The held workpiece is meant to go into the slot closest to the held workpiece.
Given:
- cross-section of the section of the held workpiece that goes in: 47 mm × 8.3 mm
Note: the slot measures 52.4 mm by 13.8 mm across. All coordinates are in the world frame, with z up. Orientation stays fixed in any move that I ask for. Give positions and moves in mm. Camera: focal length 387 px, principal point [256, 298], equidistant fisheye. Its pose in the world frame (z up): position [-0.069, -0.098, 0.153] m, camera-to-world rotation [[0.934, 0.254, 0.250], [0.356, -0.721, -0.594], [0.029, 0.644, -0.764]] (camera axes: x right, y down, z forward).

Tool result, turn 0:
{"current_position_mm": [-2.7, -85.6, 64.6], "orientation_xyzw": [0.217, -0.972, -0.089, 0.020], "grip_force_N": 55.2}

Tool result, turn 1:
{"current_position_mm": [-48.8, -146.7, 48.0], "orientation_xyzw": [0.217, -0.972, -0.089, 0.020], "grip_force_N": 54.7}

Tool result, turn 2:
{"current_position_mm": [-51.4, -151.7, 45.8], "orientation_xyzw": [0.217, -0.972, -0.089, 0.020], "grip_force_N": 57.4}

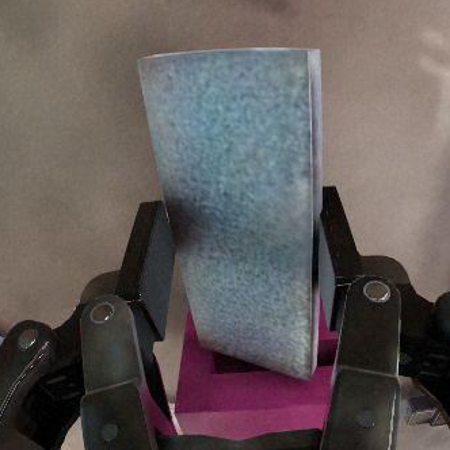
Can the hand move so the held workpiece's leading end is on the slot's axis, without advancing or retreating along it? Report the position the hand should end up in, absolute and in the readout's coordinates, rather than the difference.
[-44.2, -148.3, 45.6]
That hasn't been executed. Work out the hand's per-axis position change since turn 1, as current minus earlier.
[-2.6, -5.0, -2.2]
